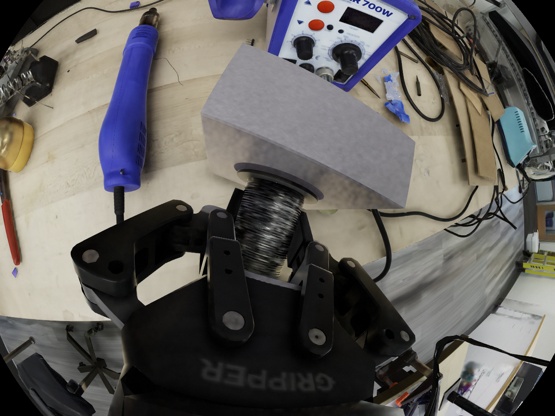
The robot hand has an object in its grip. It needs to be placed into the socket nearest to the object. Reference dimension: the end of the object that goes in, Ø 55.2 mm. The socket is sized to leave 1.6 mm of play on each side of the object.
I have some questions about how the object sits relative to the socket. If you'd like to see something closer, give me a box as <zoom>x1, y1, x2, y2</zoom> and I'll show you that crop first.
<zoom>190, 140, 370, 320</zoom>
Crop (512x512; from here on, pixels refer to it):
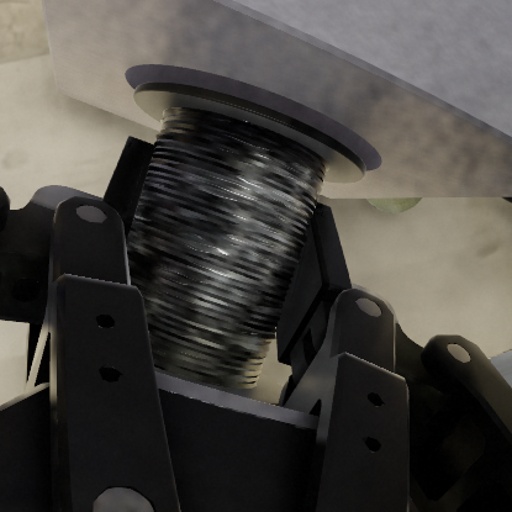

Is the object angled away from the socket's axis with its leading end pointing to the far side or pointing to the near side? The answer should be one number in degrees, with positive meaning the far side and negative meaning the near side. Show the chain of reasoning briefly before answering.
Leading end at [249, 132]
50 mm back along its center line: [175, 342]
If it were straight, that would be at [176, 342]
The difference has a component of 0.2 px to the near side
At about 0.73 px/mm, that's 0.2 / 0.73 = 0.3 mm
Its rear end leans asin(0.3 / 50) = 0° that way
Final answer: 0

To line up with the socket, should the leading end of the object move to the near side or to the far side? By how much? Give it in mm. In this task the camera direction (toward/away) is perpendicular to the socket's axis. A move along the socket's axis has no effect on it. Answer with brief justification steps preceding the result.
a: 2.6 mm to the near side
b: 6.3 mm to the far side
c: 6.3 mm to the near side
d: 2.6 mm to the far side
Leading end at [249, 132], socket at [251, 123]
Gap along the axis ≈ 0.9 mm
Pushed straight in, it lands at [251, 129]
Its miss has a component of 5.9 px to the far side
Scale that way ≈ 0.94 px/mm
Offset = 5.9 / 0.94 = 6.3 mm
Final answer: c
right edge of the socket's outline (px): [376, 168]
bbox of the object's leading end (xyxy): [135, 80, 366, 176]
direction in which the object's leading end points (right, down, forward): [0.33, -0.94, 0.11]
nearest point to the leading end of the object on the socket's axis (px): [250, 126]
